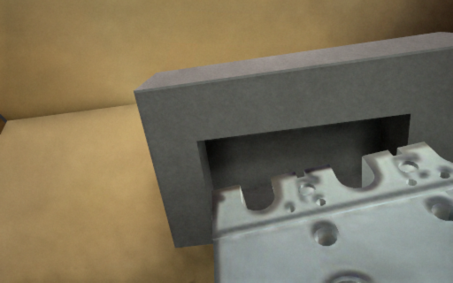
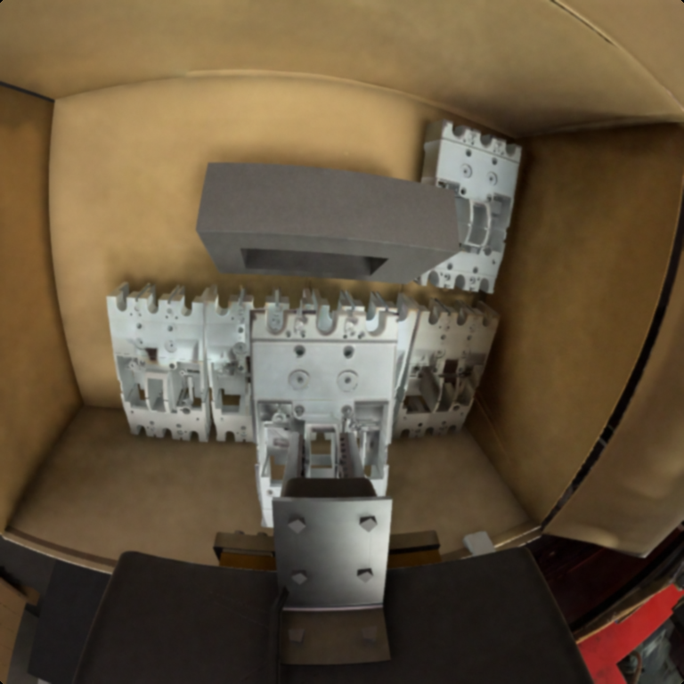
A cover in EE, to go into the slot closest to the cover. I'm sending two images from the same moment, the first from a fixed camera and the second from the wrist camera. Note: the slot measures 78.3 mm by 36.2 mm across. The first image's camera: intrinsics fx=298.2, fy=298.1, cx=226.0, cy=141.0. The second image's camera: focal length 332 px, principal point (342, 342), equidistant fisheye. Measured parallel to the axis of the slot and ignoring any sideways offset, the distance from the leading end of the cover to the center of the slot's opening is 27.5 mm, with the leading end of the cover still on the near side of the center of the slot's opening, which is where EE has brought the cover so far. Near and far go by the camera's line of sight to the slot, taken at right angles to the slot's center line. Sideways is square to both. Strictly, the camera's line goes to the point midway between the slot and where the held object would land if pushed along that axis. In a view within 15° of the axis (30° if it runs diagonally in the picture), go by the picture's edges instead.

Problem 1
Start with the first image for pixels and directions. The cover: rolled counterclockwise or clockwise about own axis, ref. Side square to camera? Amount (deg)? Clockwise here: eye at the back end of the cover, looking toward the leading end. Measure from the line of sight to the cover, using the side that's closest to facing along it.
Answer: clockwise, 16°
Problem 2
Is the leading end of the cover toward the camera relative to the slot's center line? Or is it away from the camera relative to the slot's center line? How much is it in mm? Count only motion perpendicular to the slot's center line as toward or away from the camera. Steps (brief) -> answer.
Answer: The first image: leading end at (346, 201), slot at (303, 170)
The second image: leading end at (324, 309), slot at (312, 262)
Let g be the gap along the axis, d the offset away from the first image's camera, and s the offset to the right in the first image
s ≈ 7.7 mm
In the first image it looks 13.4 mm out along the axis: 0.52 g + 0.85 d - 0.05 s = 13.4
In the second image it looks 25.2 mm out along the axis: 0.95 g + 0.29 d - 0.09 s = 25.2
Solving: g = 27.4 mm, d = -0.6 mm
So: toward, 0.6 mm
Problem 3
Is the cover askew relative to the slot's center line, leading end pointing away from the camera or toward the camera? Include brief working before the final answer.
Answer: If it were straight, the cover would be seen about 40° from end-on
It's seen about 51° from end-on
Its back end leans 51 - 40 = 11° away from the camera, so its leading end points toward the camera
So: toward
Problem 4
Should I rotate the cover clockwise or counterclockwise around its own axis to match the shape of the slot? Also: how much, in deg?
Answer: clockwise, 7°
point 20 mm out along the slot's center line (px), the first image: (317, 199)
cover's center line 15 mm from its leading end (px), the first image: (369, 243)
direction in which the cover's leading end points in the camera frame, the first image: [-0.05, -0.56, 0.83]
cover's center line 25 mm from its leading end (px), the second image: (323, 355)
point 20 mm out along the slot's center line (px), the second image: (311, 297)
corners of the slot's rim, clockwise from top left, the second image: (240, 248), (389, 258), (370, 275), (245, 268)
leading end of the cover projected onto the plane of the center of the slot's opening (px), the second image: (325, 261)
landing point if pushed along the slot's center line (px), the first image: (320, 160)
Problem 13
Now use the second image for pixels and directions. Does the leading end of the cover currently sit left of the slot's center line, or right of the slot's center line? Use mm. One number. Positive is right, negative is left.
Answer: 7.2
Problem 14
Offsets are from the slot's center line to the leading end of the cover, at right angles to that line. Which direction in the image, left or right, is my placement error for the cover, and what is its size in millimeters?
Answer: Right, 7.2 mm
